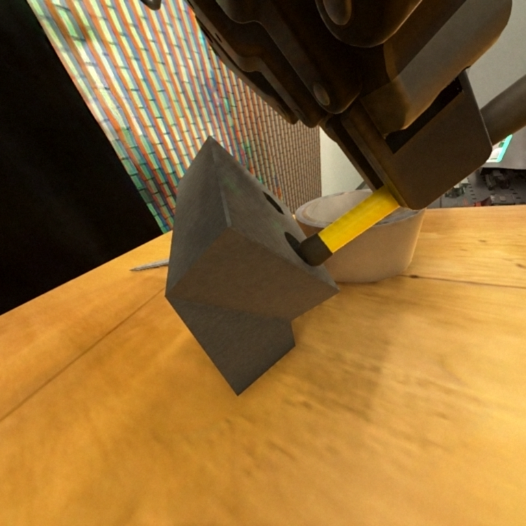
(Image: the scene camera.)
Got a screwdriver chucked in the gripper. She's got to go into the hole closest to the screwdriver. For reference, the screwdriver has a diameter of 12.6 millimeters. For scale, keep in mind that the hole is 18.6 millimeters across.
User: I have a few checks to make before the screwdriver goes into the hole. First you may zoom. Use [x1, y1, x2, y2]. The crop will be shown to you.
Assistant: [260, 160, 420, 320]
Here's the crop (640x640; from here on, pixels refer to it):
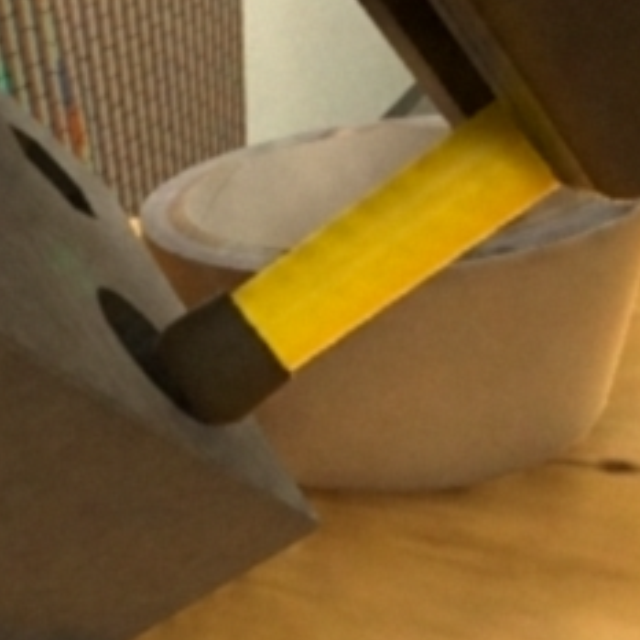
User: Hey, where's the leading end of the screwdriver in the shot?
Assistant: [186, 385]
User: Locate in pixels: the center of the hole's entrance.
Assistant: [156, 354]
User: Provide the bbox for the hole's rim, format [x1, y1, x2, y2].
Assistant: [96, 286, 213, 426]
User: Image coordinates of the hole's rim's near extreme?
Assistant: [137, 365]
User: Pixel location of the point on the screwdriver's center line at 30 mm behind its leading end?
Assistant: [463, 188]
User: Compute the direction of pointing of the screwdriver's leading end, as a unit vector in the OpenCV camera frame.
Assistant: [-0.74, 0.58, 0.34]
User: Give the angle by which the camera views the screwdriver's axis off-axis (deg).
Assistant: 82 degrees
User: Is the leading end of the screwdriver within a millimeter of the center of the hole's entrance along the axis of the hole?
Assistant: yes
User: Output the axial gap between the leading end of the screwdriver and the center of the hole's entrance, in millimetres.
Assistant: 0.6 mm
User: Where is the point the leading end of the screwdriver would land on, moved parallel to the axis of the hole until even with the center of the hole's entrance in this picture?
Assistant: [182, 388]
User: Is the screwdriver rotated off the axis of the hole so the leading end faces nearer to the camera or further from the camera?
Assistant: nearer
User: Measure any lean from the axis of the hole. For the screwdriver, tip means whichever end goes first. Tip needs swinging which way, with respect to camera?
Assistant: Away from the camera.
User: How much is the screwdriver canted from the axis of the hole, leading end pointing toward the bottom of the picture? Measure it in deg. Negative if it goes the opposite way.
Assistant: -2
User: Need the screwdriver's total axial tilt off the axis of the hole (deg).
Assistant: 5 degrees
